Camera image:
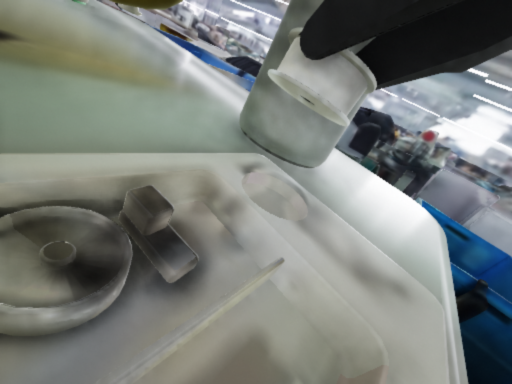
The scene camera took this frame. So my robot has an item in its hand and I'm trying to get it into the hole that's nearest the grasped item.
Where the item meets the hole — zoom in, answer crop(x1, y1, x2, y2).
crop(160, 0, 430, 270)
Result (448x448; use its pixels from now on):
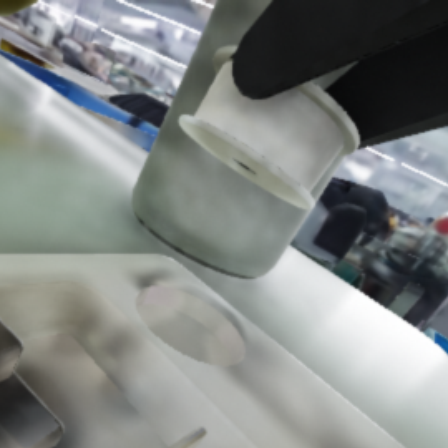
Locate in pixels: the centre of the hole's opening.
(191, 322)
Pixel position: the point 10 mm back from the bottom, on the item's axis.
(282, 107)
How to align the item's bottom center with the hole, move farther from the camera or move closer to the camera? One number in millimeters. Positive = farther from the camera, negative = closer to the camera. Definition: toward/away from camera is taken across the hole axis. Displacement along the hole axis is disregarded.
7.8
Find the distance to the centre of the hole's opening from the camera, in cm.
8.2 cm
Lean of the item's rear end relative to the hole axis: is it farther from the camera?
Yes
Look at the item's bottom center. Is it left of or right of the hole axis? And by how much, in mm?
Left, 6.1 mm
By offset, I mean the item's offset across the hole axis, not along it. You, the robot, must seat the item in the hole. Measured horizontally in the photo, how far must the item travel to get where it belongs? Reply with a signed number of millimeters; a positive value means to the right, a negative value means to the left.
+6.1 mm
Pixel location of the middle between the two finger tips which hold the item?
(256, 124)
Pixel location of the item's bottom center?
(243, 167)
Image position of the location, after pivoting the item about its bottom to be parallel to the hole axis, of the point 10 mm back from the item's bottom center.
(279, 103)
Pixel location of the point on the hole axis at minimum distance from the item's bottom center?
(276, 182)
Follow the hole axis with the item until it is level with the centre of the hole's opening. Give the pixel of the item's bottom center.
(158, 322)
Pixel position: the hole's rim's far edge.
(202, 300)
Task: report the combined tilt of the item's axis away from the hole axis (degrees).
10 degrees
